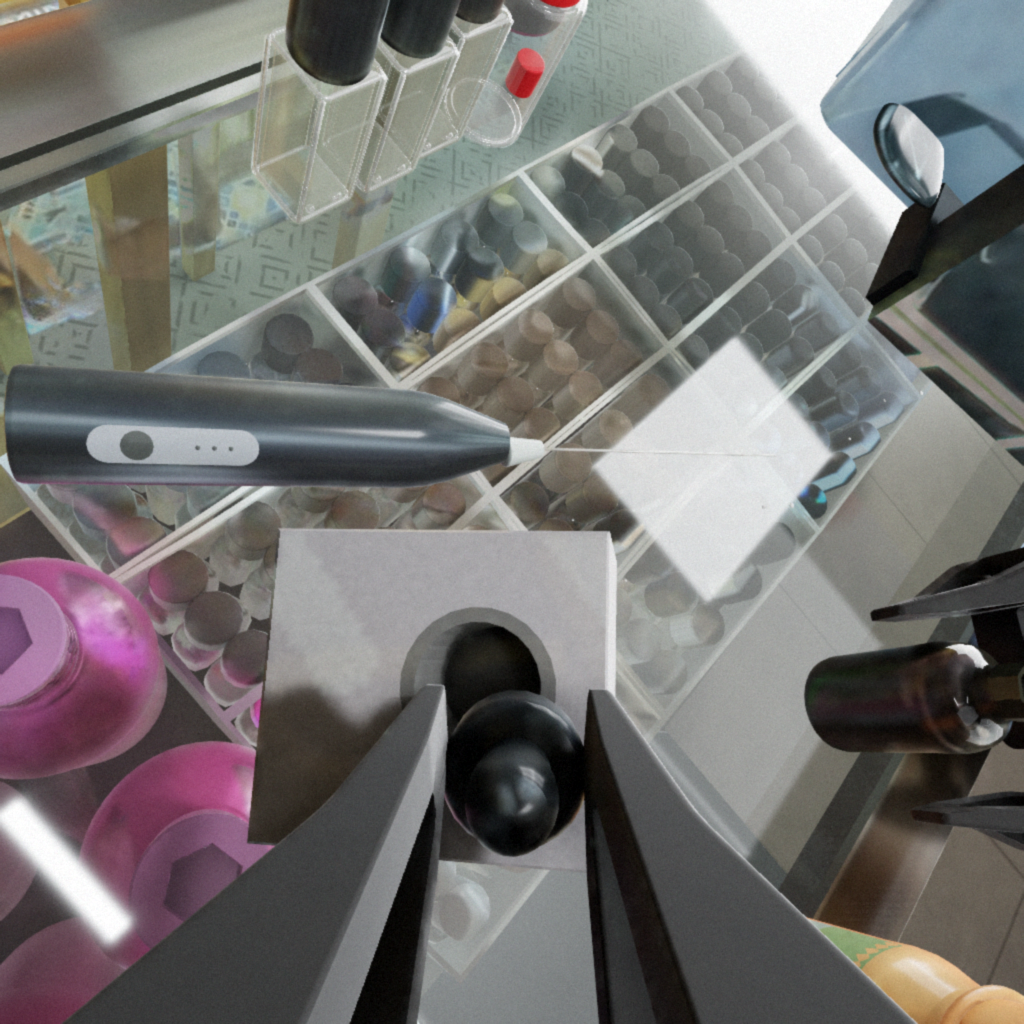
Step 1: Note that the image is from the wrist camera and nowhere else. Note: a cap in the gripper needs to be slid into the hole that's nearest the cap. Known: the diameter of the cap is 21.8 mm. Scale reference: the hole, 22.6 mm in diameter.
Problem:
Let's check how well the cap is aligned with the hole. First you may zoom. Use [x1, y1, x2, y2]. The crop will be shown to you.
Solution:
[250, 504, 770, 1024]
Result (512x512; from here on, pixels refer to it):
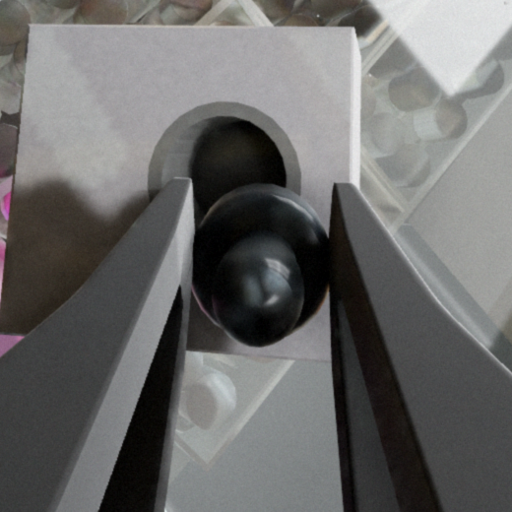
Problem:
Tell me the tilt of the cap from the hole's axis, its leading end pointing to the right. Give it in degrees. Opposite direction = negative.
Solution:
-8
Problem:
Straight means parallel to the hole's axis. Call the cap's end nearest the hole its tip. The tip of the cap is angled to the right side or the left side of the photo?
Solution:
It is angled to the left side.
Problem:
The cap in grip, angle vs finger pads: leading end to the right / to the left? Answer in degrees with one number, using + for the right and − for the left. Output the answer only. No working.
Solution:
0
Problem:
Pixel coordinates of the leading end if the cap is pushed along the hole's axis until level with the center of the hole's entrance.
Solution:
[266, 246]
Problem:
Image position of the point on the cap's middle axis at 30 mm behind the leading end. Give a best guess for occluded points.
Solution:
[257, 298]
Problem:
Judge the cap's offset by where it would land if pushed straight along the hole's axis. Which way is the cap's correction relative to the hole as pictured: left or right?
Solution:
Left
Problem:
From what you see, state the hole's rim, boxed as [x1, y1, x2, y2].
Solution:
[161, 116, 286, 247]
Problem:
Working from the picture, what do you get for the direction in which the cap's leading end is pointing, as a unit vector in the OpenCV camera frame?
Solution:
[0.02, 0.13, 0.99]
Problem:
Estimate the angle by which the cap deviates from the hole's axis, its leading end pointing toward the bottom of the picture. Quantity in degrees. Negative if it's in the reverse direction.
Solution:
-4
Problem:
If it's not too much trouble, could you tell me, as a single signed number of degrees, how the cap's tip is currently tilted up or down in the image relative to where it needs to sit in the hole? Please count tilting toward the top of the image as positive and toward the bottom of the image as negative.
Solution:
+4°
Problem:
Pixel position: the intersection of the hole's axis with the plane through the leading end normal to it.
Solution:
[217, 181]
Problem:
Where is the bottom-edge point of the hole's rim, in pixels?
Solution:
[222, 247]
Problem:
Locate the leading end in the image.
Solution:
[261, 250]
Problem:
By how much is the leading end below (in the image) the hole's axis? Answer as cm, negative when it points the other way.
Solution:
1.1
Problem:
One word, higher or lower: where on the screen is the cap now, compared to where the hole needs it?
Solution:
lower
